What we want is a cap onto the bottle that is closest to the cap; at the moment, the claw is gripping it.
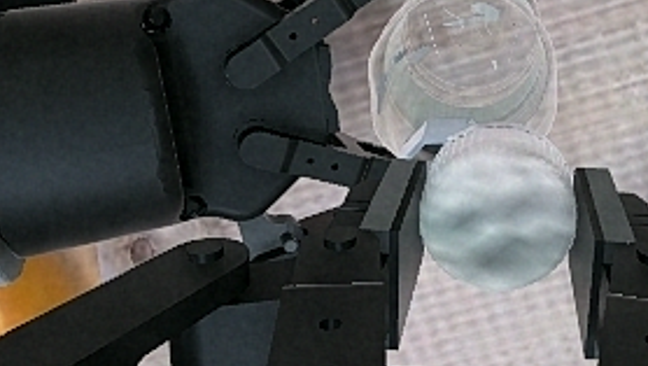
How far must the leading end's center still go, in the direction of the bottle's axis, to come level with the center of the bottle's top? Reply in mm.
5.6 mm

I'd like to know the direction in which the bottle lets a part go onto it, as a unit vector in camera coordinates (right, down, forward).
[0.00, -0.28, 0.96]

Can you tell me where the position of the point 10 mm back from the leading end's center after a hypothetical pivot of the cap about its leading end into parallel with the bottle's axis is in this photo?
[499, 208]

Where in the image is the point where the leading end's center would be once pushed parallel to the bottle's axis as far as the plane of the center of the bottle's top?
[499, 180]

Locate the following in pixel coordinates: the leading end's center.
[499, 189]

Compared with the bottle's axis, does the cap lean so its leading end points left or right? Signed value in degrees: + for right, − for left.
1

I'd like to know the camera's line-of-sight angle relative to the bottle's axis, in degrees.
23

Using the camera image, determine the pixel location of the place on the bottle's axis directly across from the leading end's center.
[447, 197]

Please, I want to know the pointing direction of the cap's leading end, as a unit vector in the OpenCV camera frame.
[0.02, -0.29, 0.96]

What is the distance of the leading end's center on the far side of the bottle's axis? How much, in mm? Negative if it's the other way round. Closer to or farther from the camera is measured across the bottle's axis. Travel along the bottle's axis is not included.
-2.7

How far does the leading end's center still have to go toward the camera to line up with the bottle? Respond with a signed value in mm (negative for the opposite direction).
-2.7

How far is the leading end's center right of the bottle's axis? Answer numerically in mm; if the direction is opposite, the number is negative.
11.2

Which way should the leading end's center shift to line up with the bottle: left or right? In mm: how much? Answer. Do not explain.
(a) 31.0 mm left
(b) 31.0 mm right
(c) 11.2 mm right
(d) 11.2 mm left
d

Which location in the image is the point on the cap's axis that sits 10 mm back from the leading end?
[498, 209]

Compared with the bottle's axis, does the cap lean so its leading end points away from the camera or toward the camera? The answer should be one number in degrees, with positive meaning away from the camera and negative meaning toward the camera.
-1

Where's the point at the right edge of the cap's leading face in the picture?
[571, 195]

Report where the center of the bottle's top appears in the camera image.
[448, 187]
